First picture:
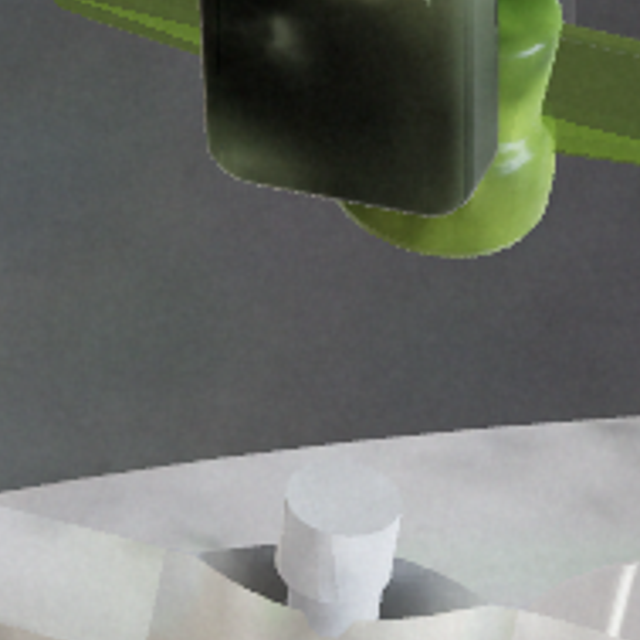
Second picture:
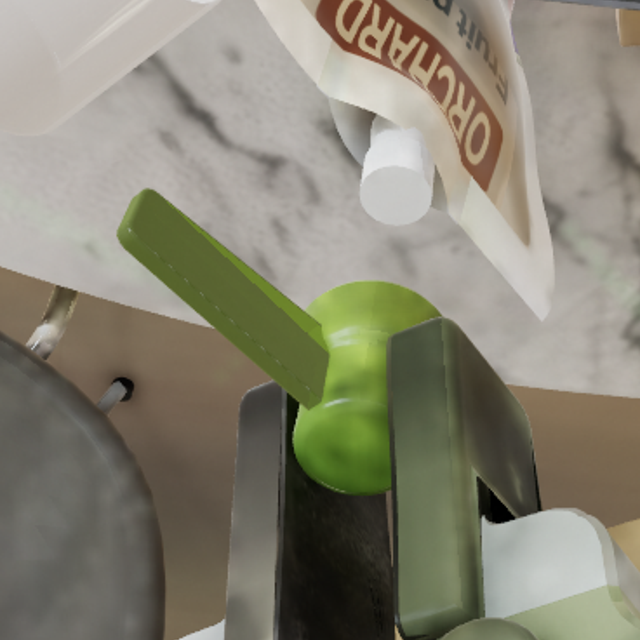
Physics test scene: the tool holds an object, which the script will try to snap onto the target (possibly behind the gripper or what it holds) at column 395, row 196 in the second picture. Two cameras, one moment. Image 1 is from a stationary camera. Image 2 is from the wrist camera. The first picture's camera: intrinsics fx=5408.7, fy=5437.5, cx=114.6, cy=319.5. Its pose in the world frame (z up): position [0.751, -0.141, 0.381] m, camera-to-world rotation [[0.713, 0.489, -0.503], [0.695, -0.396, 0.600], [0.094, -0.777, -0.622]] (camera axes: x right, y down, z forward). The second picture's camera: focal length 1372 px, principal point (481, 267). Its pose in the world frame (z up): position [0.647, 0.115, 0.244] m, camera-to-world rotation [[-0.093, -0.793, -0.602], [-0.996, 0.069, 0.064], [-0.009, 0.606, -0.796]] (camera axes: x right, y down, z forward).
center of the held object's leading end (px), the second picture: (376, 335)
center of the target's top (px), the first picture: (344, 497)
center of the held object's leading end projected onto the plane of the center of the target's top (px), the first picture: (376, 522)
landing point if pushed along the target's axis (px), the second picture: (393, 171)
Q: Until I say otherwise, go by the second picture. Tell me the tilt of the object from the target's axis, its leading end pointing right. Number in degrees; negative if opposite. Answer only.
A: +1
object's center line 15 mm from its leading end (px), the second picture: (363, 418)
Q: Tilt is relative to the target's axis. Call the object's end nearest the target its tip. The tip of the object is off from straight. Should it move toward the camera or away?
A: toward
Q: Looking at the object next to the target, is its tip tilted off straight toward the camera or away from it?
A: Its tip is tilted off away from the camera.
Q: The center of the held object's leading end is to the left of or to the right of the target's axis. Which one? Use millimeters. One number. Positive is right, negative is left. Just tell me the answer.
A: -1
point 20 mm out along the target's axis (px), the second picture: (385, 287)
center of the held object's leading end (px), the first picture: (429, 199)
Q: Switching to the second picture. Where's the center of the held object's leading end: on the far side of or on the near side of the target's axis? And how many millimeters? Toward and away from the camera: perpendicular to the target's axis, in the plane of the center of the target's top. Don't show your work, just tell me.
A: 4 mm to the near side
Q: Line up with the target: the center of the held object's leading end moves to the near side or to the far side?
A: far side
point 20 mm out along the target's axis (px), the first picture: (373, 310)
